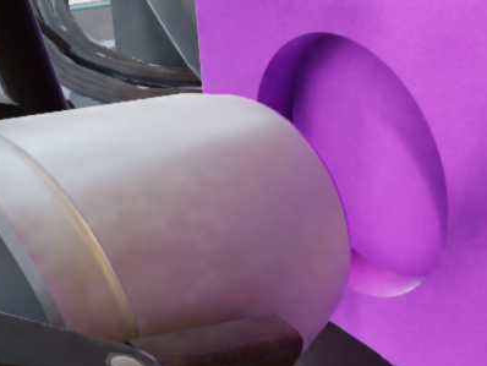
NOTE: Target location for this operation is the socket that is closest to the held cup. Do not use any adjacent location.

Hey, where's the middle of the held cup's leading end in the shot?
[252, 218]
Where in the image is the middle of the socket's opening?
[340, 170]
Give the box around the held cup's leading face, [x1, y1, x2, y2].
[167, 93, 353, 334]
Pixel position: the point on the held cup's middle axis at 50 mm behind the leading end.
[66, 306]
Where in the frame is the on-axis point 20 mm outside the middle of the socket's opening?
[276, 197]
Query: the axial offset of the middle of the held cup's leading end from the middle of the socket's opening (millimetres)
26.7 mm
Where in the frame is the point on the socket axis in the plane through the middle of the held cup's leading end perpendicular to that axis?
[252, 207]
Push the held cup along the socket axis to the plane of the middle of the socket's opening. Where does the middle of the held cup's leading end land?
[340, 180]
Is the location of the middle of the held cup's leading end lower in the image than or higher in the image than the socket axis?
lower
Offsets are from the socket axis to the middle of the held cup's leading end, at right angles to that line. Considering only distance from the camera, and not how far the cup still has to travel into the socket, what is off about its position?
It is too far from the camera
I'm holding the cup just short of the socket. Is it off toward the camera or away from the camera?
It's off away from the camera.
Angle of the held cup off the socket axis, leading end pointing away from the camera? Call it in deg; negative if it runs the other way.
10
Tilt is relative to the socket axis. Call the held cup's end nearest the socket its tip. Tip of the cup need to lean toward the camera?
Yes
